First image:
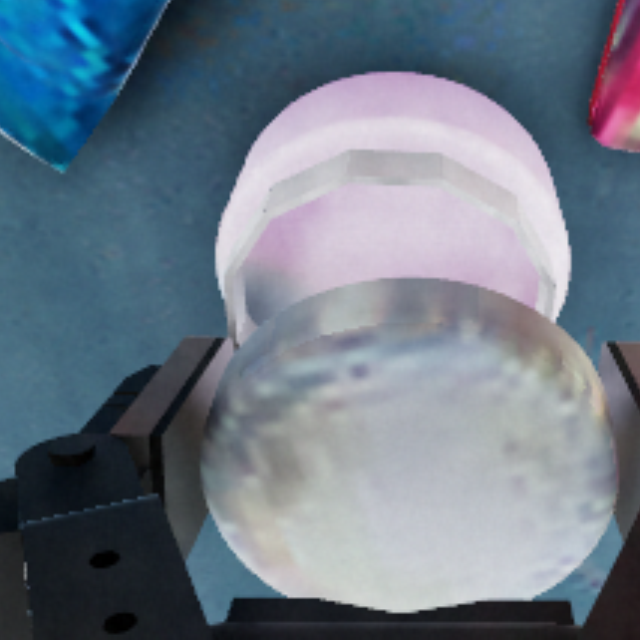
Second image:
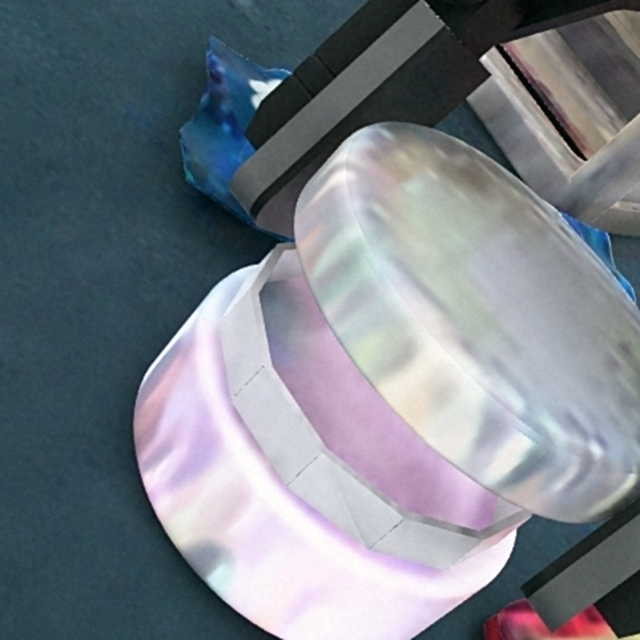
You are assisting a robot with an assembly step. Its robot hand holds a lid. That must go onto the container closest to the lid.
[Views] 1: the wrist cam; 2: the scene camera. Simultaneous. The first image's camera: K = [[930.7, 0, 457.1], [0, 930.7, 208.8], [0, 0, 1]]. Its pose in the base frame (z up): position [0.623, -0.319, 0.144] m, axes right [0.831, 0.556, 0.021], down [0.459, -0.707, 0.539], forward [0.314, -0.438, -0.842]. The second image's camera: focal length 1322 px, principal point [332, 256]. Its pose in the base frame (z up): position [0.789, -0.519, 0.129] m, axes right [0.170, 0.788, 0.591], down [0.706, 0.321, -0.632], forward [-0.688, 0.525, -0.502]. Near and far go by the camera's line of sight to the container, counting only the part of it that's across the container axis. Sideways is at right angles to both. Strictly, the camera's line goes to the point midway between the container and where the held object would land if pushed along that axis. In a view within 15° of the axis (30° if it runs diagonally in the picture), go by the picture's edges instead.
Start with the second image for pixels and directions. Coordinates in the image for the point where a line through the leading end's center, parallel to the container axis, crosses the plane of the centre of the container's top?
[386, 411]

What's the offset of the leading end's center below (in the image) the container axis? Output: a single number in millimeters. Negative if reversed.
2.0

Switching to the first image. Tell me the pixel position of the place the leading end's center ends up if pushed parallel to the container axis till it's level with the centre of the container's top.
[414, 357]

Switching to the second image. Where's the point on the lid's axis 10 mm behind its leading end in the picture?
[522, 284]

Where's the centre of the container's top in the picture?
[403, 377]

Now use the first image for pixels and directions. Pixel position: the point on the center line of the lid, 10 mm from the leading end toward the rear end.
[411, 491]

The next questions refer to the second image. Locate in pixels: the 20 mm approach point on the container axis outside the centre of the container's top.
[491, 292]

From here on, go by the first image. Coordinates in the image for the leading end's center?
[412, 441]

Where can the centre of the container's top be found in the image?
[389, 316]

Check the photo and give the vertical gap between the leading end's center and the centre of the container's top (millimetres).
18.6

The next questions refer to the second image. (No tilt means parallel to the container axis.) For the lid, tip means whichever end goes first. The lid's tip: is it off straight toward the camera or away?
Toward, by 3°.

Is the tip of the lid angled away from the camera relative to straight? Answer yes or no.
no

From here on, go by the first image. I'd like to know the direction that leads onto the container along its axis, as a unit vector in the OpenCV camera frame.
[-0.02, -0.54, 0.84]

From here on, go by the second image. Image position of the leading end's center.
[472, 331]

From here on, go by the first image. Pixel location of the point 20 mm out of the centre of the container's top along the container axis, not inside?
[384, 404]

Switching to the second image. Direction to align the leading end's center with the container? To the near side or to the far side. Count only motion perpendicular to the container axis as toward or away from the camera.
Far side

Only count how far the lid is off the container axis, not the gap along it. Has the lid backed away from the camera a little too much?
No
